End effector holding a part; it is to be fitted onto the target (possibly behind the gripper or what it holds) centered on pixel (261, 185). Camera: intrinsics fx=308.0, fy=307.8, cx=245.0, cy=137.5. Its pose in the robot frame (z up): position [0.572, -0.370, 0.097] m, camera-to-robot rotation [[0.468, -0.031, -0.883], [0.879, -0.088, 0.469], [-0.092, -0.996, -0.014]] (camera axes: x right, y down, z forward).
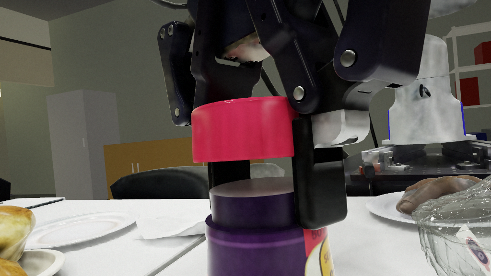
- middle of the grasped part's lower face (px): (255, 158)
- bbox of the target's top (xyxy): [209, 176, 315, 197]
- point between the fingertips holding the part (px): (272, 223)
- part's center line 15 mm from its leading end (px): (253, 121)
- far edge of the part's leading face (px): (256, 157)
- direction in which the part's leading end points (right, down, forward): [0.07, 1.00, -0.06]
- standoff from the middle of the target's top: 11 mm
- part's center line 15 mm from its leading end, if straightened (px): (252, 121)
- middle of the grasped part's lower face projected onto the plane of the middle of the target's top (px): (258, 185)

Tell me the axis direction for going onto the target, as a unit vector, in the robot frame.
[0.00, 0.00, -1.00]

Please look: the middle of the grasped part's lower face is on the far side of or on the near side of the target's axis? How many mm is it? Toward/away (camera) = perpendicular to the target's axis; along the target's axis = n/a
Hard to tell from this view: probably between 5 mm to the near side and 5 mm to the far side. A closer look or another angle would help.

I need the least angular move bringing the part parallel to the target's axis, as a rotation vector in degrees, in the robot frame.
[3, 3, 0]

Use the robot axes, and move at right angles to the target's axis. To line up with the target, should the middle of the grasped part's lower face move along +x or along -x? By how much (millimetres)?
+x, 2 mm

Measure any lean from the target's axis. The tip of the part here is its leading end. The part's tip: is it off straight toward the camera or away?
Toward, by 4°.

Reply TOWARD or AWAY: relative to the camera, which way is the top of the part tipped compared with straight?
AWAY

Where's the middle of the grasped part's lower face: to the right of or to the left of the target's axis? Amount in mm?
left, 1 mm

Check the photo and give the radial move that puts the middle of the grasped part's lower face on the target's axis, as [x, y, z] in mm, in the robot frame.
[1.9, 0.5, 0.0]
